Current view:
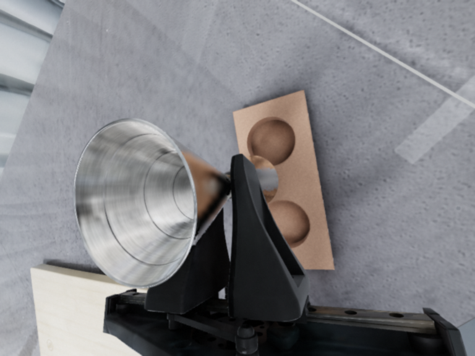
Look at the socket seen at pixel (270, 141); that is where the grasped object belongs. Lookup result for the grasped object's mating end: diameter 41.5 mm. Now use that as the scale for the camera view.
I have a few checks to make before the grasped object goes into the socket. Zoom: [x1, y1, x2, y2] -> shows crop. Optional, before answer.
[50, 76, 330, 356]
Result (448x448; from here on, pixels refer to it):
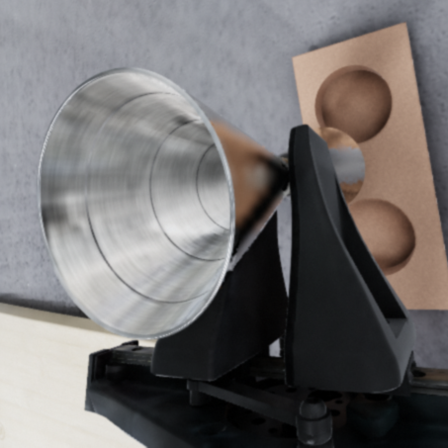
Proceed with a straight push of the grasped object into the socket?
Not yet. Shift the grasped object 6 mm to the right and 35 mm toward the top of the picture. Then guide it straight in.
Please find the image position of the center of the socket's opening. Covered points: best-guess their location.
(351, 104)
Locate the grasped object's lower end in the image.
(323, 169)
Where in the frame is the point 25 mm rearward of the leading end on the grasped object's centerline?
(305, 172)
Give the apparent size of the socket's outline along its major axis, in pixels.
80 px
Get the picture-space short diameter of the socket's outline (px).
75 px
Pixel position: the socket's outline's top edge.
(351, 65)
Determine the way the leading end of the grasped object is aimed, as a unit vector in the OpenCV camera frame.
[0.38, -0.04, 0.92]
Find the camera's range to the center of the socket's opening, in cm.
19.3 cm
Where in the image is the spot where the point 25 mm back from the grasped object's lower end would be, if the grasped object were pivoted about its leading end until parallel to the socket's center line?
(305, 172)
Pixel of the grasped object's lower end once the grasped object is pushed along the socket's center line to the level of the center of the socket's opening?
(341, 165)
